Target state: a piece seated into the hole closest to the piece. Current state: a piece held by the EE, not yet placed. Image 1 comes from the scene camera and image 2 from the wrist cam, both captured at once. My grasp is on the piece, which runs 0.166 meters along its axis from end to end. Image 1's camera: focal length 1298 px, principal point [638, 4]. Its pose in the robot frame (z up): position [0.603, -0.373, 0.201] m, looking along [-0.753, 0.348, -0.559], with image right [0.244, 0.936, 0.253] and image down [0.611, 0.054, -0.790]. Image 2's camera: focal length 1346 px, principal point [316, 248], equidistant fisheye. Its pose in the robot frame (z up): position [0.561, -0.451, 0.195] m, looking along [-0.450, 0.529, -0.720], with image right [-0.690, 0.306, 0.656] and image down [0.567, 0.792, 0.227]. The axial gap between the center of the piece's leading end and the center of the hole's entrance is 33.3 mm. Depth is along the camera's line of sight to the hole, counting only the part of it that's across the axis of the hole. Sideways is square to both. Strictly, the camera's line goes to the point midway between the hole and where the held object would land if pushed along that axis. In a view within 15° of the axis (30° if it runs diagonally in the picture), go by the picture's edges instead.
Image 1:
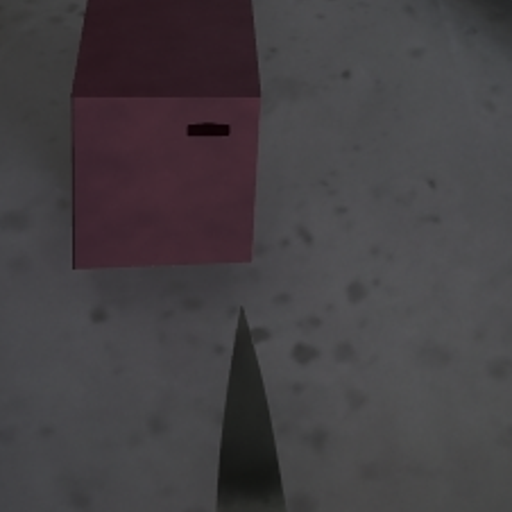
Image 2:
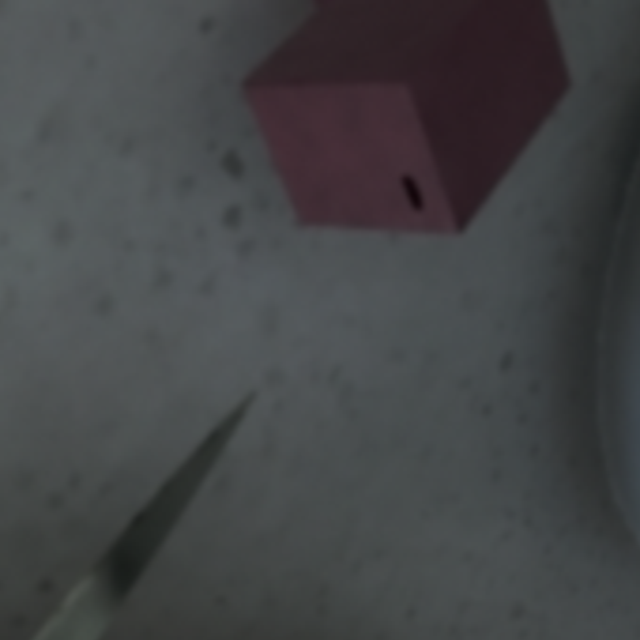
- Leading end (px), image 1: [241, 307]
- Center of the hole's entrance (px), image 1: [208, 129]
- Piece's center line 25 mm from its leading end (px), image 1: [248, 462]
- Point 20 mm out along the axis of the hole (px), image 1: [210, 215]
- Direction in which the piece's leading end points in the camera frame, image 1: [-0.30, -0.35, 0.89]
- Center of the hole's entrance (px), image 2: [413, 193]
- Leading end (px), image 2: [256, 388]
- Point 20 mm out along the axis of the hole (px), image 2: [331, 294]
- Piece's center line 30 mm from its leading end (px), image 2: [107, 587]
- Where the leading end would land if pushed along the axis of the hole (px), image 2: [399, 212]
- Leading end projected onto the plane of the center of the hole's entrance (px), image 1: [233, 151]
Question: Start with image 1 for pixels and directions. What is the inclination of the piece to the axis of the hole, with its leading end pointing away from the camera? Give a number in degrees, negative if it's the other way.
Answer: 3.7
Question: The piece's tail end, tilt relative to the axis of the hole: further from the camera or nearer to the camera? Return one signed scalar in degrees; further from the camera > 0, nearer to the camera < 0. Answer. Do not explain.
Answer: -3.7
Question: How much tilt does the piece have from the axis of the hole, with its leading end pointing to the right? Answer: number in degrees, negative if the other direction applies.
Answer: 0.5
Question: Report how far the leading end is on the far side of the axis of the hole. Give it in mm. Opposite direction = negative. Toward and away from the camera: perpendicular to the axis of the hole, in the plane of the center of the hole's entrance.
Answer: 3
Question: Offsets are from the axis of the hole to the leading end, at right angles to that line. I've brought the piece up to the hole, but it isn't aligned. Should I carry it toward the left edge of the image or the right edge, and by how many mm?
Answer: The left edge, 3 mm
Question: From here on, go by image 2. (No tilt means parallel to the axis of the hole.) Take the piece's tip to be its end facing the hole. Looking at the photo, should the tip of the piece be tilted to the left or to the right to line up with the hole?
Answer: To the right.
